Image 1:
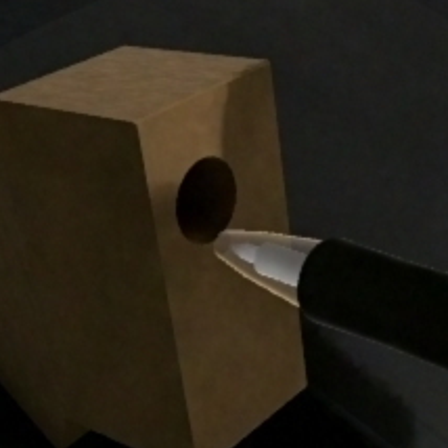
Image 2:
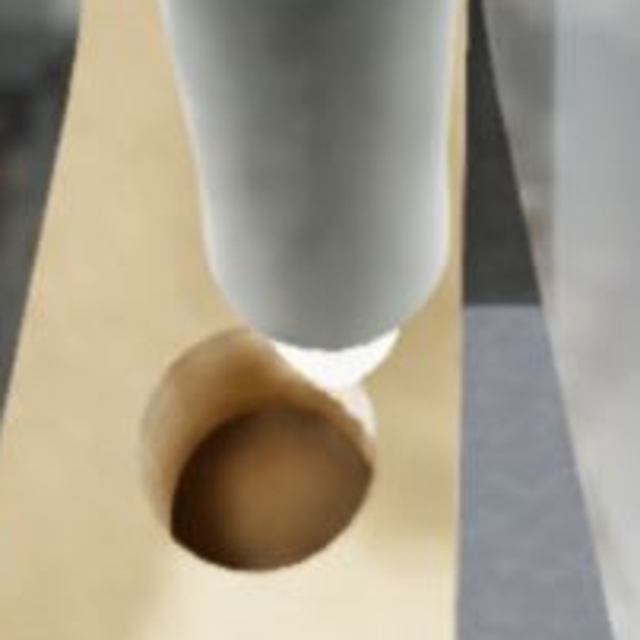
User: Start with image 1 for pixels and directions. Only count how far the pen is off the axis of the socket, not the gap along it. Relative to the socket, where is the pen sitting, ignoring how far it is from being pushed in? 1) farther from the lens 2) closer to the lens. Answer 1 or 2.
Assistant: 2
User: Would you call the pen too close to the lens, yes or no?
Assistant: Yes
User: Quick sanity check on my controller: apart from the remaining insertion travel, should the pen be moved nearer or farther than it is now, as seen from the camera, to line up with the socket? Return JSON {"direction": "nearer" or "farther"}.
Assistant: {"direction": "farther"}
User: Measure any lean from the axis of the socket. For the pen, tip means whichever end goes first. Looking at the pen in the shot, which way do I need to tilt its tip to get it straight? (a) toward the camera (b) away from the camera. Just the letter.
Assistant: b
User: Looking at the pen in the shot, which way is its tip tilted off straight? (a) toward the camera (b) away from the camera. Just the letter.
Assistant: a
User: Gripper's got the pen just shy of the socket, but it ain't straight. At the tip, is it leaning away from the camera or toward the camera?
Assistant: Toward
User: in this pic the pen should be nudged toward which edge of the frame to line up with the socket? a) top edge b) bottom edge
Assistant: a
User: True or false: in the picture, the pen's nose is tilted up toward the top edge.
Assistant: True
